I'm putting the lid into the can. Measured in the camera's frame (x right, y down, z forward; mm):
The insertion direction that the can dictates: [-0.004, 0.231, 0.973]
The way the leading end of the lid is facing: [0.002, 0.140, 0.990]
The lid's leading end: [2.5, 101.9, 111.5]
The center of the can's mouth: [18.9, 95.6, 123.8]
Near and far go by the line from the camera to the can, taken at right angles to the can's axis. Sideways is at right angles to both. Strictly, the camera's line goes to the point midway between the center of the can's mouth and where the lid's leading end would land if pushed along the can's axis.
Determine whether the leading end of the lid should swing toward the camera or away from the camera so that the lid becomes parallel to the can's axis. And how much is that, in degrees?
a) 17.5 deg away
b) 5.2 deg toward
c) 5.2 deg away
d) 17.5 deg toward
c

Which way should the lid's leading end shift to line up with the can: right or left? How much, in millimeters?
Right, 18 mm

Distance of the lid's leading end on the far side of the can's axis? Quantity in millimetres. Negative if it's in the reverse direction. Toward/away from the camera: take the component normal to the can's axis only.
6

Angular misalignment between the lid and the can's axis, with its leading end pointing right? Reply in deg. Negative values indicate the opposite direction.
1.2
